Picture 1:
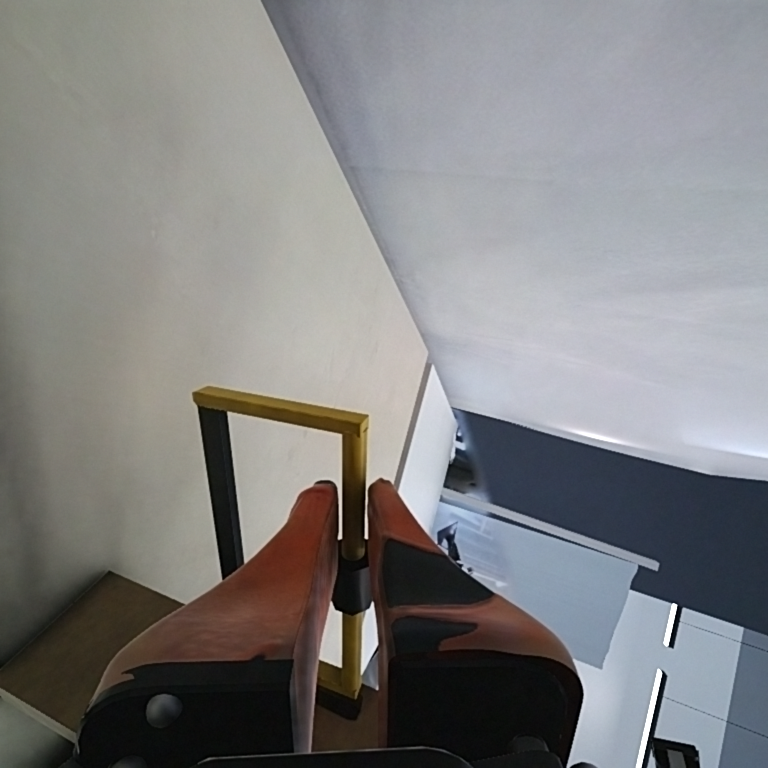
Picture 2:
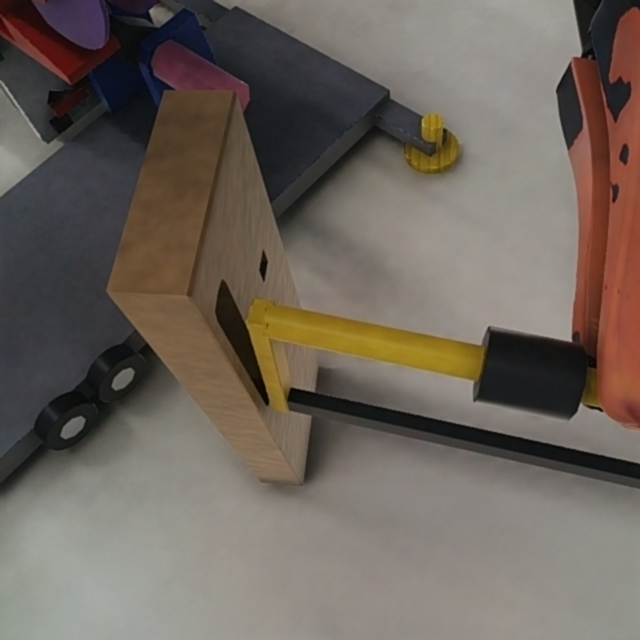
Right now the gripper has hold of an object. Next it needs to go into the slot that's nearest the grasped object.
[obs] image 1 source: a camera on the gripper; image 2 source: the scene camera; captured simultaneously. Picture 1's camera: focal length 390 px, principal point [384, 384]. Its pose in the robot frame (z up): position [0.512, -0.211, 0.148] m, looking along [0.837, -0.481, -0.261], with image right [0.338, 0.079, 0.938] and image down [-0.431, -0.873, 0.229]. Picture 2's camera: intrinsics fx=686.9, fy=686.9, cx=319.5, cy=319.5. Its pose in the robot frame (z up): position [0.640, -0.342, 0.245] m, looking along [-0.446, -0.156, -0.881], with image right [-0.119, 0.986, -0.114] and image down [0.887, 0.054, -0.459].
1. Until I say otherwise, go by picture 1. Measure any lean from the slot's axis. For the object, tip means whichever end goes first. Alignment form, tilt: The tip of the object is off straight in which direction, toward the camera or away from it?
The tip is off straight by 8° toward the camera.

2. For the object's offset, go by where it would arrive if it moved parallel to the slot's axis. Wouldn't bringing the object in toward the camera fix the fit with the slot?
Yes

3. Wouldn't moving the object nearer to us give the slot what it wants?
Yes
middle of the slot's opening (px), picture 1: [291, 676]
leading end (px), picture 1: [292, 665]
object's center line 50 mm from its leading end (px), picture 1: [285, 564]
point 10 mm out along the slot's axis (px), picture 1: [290, 663]
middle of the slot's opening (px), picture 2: [248, 352]
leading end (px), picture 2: [264, 362]
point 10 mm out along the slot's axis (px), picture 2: [289, 355]
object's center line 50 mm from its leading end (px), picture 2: [479, 409]
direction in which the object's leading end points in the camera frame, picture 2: [-0.97, -0.20, 0.13]
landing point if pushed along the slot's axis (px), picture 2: [247, 361]
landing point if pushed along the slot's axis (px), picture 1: [292, 670]

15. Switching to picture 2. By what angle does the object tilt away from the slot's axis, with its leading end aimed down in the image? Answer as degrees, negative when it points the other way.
-8

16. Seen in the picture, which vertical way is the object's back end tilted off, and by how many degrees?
Down, 8°
